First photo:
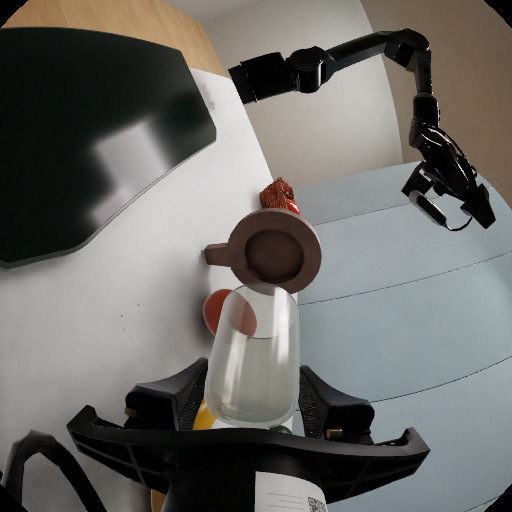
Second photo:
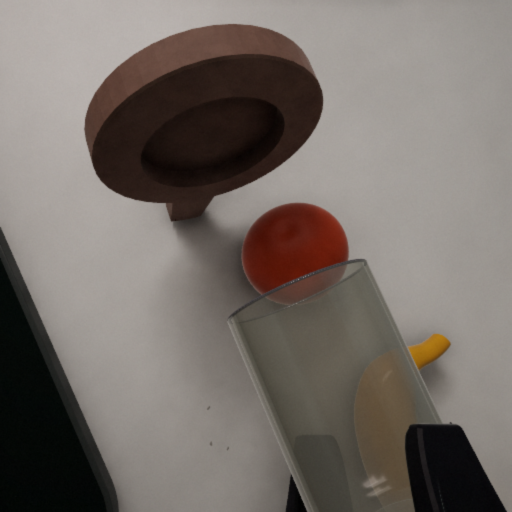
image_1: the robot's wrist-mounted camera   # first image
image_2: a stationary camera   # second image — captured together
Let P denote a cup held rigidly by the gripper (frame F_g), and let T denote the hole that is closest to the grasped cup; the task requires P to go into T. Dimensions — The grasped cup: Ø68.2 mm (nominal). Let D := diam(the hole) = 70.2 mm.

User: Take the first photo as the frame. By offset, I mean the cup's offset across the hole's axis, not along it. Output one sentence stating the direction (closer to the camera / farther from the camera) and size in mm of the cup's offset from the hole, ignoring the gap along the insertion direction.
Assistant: The cup is 15.1 mm farther from the camera.

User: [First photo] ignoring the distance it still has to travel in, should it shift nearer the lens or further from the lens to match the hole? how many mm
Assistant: nearer the lens, 15.1 mm

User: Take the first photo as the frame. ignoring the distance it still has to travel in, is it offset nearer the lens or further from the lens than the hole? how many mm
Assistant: further from the lens, 15.1 mm

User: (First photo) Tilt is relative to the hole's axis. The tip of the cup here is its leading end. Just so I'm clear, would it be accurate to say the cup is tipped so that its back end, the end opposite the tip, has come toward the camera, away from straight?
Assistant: Yes

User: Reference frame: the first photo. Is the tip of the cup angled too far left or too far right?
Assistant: Too far left

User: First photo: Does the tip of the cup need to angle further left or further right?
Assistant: Further right
